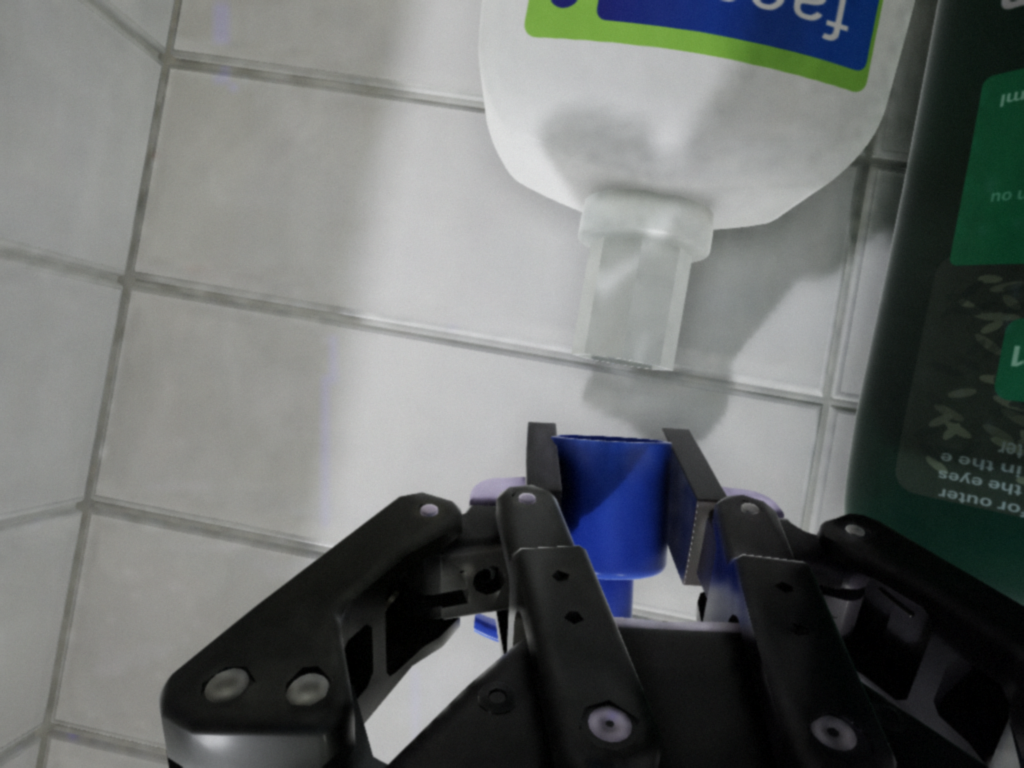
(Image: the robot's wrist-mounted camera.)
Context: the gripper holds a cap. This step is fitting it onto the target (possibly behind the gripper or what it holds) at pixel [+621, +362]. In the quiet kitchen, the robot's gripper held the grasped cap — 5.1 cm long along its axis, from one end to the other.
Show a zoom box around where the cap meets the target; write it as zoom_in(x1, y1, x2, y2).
zoom_in(430, 330, 760, 660)
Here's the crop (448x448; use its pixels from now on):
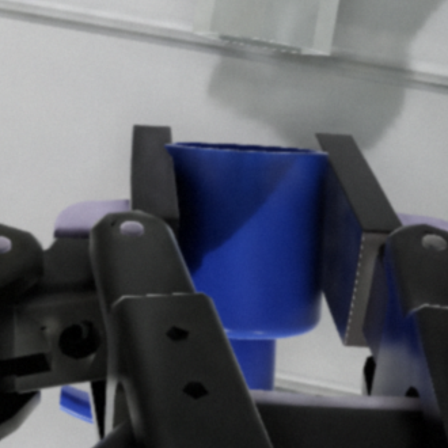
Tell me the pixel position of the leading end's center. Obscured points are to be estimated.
[244, 147]
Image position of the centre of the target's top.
[259, 43]
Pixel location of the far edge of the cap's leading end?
[245, 144]
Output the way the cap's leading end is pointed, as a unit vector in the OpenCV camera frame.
[0.05, -1.00, 0.03]
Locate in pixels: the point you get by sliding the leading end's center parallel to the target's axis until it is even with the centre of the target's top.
[262, 44]
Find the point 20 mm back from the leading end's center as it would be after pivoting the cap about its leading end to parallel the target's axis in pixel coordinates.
[225, 255]
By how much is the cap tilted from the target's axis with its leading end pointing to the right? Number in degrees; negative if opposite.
-7
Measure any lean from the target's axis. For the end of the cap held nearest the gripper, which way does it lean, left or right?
right
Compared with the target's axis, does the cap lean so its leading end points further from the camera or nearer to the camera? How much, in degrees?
0 degrees
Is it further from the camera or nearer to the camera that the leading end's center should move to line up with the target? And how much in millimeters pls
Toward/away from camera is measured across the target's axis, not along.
Hard to tell from this view: somewhere between 11.0 mm nearer and 5.0 mm further. I'd look again from closer, or from another side.
